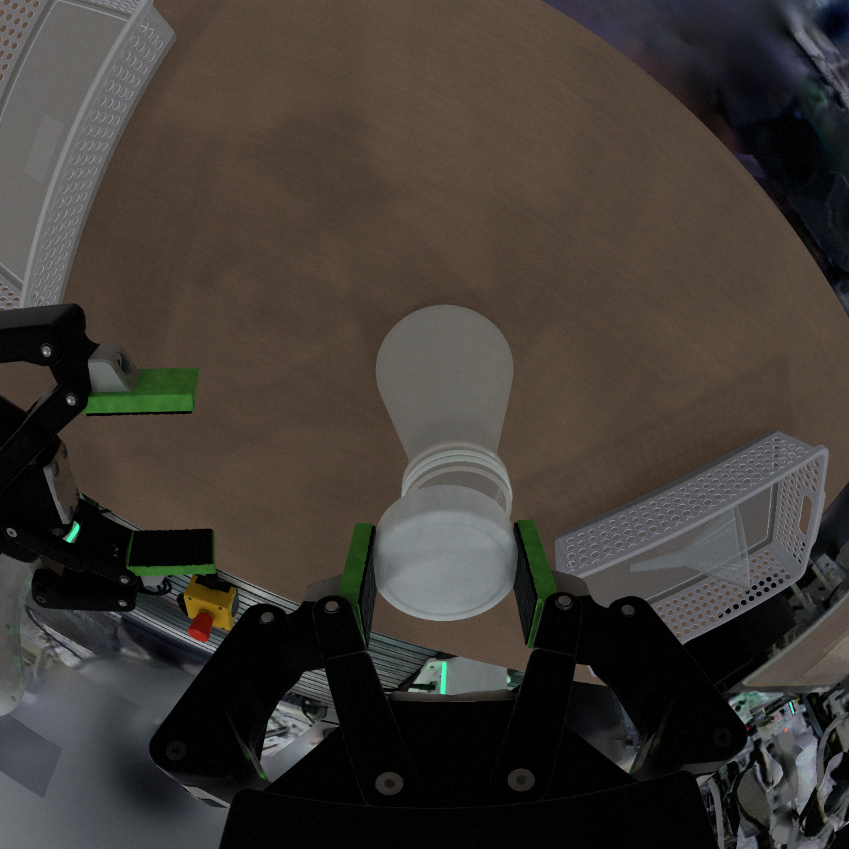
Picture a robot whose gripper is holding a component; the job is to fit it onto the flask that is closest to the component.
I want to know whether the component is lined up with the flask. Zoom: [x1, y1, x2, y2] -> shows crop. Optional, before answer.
[310, 460, 520, 670]
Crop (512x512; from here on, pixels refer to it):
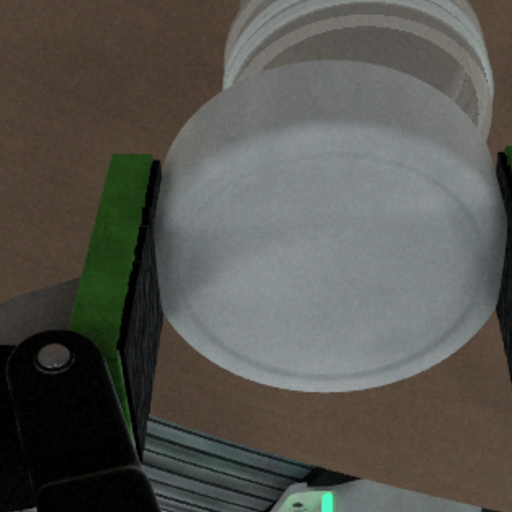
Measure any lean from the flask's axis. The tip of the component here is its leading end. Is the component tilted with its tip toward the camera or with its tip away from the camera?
It's tilted 6° with its tip away from the camera.
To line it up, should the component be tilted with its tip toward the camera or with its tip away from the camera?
Tilt it 6° with its tip toward the camera.
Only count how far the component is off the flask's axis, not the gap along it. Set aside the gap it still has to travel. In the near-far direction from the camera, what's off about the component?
It's too far from the camera.
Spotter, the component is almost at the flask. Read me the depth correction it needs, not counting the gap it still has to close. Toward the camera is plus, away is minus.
+3.2 mm
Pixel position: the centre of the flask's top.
(362, 125)
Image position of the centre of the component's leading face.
(327, 200)
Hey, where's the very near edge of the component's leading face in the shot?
(316, 56)
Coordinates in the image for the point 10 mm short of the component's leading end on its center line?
(329, 240)
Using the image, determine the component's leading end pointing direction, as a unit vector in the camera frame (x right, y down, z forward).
[0.01, -0.38, 0.92]
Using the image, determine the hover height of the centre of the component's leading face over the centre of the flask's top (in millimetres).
14.5
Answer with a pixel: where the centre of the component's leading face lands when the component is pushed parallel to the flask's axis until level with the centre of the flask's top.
(325, 142)
